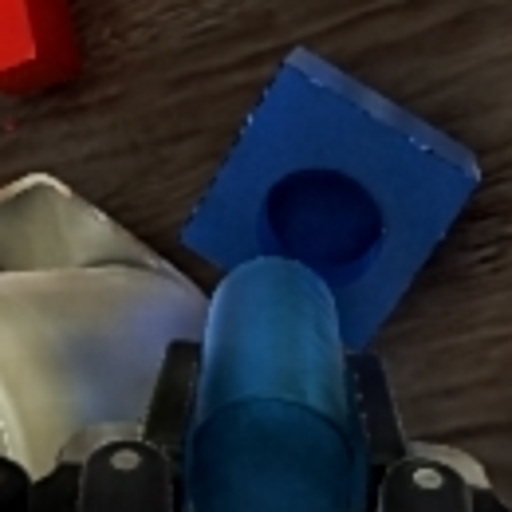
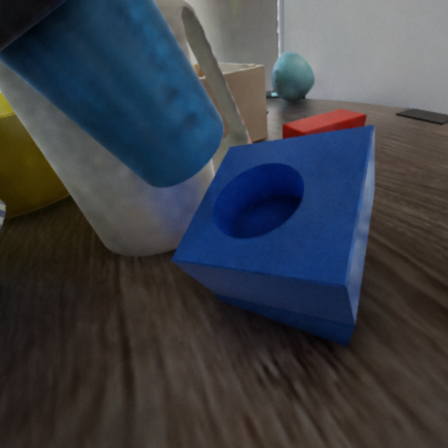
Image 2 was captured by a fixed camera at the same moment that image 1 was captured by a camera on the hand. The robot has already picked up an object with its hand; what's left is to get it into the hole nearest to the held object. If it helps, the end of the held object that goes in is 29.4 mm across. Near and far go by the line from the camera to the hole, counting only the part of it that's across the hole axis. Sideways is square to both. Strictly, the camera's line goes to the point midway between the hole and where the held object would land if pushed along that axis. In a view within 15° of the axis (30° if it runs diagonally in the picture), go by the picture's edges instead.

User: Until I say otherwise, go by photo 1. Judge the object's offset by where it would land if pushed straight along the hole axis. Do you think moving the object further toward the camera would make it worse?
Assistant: No
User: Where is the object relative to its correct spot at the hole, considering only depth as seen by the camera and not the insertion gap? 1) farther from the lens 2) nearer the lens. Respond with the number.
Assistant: 1
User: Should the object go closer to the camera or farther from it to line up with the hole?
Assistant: Closer
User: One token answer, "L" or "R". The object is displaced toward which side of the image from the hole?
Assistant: L
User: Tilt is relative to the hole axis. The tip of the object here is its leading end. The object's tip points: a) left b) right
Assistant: a
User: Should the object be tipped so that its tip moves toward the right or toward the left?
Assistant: Its tip should move toward the right.
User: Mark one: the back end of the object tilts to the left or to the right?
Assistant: right
